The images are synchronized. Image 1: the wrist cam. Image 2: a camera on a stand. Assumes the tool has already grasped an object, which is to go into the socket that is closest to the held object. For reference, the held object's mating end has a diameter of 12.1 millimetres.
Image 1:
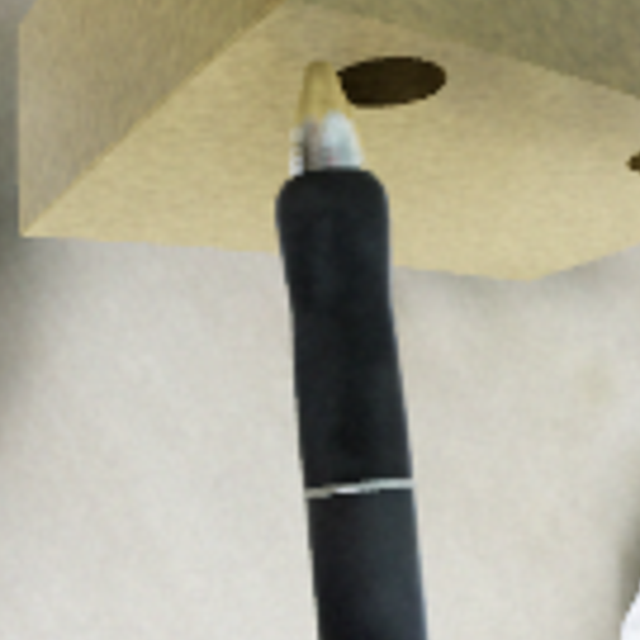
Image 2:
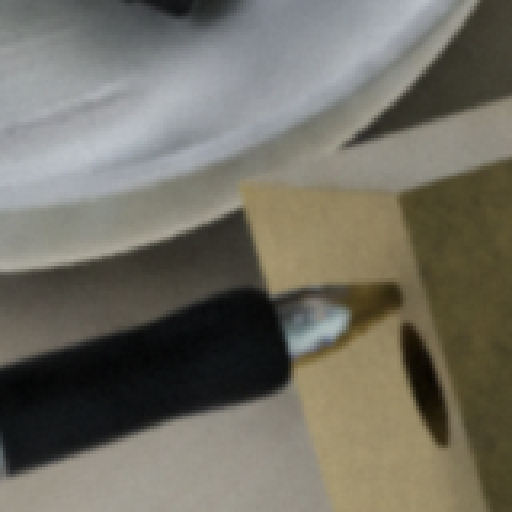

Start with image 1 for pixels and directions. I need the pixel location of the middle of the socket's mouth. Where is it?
[386, 83]
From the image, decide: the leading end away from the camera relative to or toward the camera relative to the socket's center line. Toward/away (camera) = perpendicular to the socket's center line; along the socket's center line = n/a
Toward
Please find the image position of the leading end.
[318, 64]
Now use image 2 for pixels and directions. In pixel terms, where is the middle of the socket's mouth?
[424, 384]
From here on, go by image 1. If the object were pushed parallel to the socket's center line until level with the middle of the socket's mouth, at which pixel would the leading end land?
[318, 63]
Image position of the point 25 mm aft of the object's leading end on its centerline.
[339, 282]
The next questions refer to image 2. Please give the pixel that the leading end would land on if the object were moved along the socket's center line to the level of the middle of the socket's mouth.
[401, 293]
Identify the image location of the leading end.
[399, 294]
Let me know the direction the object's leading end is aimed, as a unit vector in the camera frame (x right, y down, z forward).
[0.93, -0.30, 0.19]
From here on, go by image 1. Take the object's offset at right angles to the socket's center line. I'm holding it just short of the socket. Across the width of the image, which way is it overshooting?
To the left.
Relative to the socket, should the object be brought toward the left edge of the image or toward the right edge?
It should be brought toward the right edge.
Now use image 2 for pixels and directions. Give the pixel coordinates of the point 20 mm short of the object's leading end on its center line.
[222, 351]
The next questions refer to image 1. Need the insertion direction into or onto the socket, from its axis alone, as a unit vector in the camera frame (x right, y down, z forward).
[-0.10, -0.99, 0.03]
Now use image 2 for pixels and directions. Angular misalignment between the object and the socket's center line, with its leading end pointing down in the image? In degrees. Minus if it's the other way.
-1
